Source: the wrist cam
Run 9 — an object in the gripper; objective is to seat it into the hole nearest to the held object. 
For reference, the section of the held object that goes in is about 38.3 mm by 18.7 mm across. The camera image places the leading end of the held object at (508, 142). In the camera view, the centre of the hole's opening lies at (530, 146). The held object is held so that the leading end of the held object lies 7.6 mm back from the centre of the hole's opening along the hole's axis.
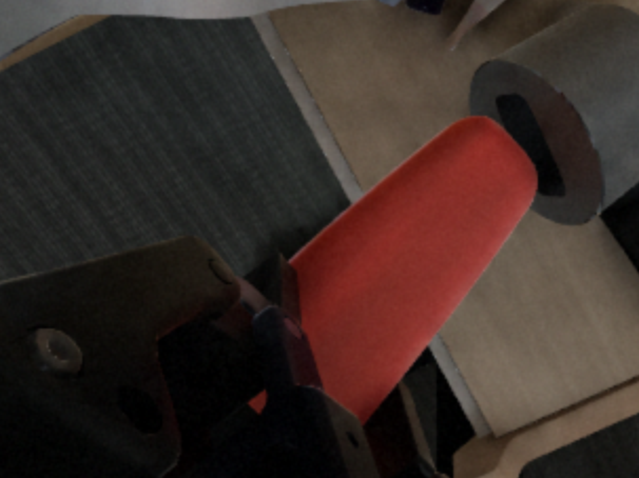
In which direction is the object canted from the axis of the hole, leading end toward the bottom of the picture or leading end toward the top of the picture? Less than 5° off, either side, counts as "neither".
up
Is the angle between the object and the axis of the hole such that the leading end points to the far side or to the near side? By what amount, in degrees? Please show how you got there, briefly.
If it were straight, the object would be seen about 60° from end-on
It's seen about 59° from end-on
Its tail end leans 60 - 59 = 1° to the near side, so its leading end points to the far side
=> far side, 1°
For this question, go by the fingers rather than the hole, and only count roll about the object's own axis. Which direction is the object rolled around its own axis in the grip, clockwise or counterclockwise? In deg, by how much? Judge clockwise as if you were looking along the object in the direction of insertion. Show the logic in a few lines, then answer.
Across its leading end, its midline runs from (487, 119) to (528, 164)
Square in the fingers, that would run from (491, 118) to (524, 165)
So it's rolled about 15° counterclockwise
=> counterclockwise, 15°
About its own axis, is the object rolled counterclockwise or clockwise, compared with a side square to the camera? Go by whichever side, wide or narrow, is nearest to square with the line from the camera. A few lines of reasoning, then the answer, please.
Across its leading end, its midline runs from (487, 119) to (528, 164)
Square to the camera, that would run from (485, 121) to (530, 163)
So it's rolled about 10° clockwise
=> clockwise
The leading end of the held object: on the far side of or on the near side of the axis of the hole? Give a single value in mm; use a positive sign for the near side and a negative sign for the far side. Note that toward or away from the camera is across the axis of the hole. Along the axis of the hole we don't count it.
2.3
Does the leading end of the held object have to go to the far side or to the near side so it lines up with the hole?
far side
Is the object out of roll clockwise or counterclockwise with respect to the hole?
counterclockwise
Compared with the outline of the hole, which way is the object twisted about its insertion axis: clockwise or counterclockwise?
It's twisted counterclockwise.
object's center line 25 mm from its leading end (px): (461, 193)
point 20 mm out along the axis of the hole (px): (486, 176)
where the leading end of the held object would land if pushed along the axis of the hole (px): (524, 131)
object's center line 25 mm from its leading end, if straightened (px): (450, 180)
